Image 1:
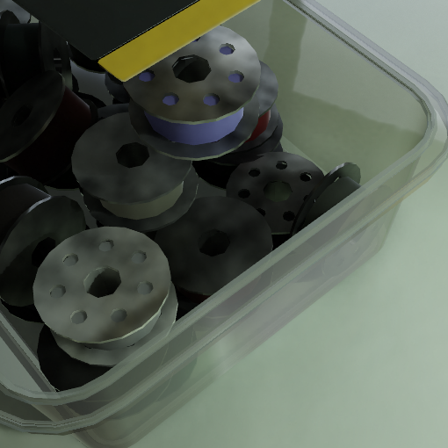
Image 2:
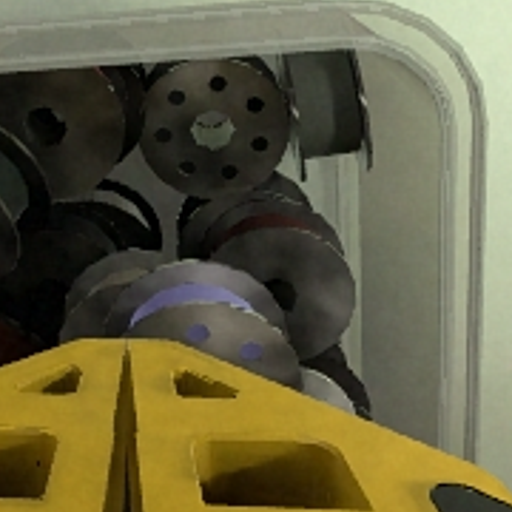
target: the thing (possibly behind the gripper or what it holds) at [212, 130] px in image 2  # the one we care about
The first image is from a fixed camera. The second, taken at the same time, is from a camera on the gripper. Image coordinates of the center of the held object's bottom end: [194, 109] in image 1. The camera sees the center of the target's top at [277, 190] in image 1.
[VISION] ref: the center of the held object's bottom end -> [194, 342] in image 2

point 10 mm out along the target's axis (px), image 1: [277, 156]
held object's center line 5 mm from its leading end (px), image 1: [192, 86]
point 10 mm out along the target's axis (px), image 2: [215, 159]
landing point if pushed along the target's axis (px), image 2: [190, 223]
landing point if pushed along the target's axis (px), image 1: [210, 215]
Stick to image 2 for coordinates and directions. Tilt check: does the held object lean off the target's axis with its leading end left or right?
left
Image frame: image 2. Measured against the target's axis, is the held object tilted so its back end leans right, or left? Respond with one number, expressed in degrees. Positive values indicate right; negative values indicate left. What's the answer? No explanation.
4
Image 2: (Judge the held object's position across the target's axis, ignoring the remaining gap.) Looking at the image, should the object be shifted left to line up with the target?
No
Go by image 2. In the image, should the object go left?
No
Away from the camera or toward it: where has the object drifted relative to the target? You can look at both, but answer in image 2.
Away from it
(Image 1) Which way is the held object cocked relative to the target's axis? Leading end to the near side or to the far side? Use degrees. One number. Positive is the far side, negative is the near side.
3
